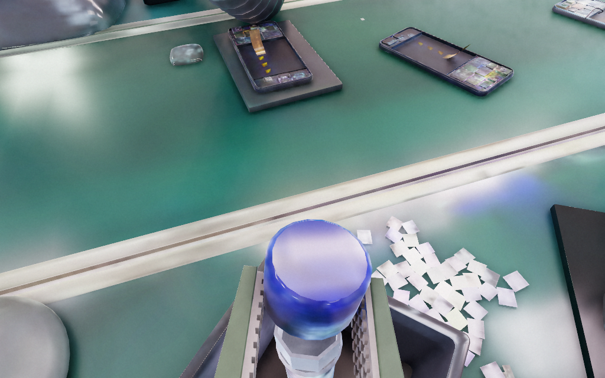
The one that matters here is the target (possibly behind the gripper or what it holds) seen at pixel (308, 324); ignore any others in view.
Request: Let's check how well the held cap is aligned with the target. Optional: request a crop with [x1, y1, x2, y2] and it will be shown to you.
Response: [220, 208, 390, 378]
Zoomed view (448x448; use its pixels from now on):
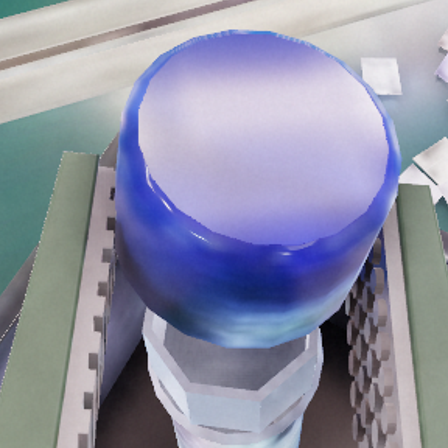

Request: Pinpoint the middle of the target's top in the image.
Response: (233, 306)

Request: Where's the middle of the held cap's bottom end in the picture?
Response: (238, 222)

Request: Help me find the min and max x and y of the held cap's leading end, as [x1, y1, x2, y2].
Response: [111, 118, 361, 347]

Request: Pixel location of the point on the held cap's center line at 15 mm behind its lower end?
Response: (255, 160)

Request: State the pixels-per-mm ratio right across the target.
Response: 6.4

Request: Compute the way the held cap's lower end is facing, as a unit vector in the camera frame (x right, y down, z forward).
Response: [-0.13, 0.71, 0.69]

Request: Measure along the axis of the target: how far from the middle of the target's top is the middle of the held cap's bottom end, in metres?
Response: 0.0268 m

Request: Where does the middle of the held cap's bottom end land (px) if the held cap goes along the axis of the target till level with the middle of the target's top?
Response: (239, 296)

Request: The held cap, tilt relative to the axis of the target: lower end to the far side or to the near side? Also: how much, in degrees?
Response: Near side, 5°

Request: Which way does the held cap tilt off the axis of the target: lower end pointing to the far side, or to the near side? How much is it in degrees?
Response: Near side, 5°

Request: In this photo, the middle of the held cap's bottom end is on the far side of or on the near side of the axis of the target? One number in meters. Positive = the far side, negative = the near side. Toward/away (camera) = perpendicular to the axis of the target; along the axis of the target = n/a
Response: 0.0015

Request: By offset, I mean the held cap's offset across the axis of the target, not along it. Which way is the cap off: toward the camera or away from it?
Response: Away from the camera, 1.5 mm.

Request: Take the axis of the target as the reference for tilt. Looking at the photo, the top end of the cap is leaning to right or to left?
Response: right

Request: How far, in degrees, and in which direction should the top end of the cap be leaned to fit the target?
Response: 9° to the left

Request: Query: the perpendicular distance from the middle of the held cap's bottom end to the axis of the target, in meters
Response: 0.0019 m
